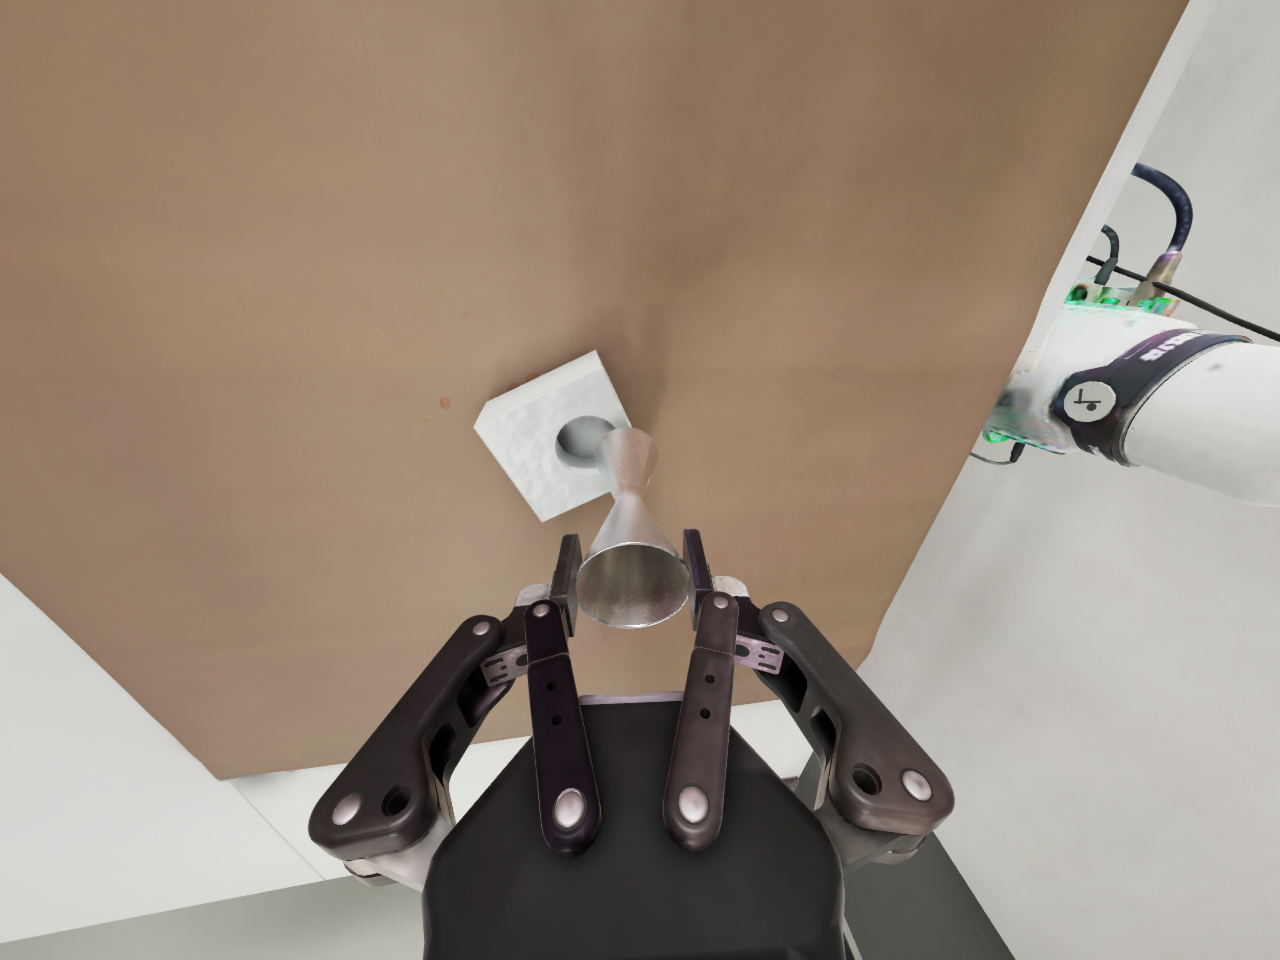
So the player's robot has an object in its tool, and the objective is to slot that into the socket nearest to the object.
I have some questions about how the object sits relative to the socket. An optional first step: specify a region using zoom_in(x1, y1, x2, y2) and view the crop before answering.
zoom_in(470, 380, 730, 640)
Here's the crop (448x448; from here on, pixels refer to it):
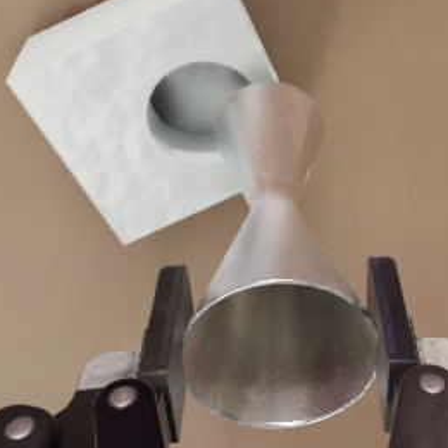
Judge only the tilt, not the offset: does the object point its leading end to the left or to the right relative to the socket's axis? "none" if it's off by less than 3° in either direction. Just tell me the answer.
Right
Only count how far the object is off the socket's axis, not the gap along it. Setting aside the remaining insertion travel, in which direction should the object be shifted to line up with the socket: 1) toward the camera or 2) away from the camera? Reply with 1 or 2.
1
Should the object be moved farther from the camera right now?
No
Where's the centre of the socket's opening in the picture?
[204, 114]
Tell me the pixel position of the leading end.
[269, 132]
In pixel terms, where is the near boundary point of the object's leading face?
[259, 81]
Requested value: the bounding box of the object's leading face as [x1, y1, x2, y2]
[214, 81, 324, 179]
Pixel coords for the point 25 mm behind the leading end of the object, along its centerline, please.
[271, 165]
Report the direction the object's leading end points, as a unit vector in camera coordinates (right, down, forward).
[-0.05, -0.51, 0.86]
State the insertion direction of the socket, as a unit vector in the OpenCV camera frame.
[-0.17, -0.49, 0.85]
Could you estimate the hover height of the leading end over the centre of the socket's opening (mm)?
9.2
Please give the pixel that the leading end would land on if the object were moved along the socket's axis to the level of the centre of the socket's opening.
[266, 122]
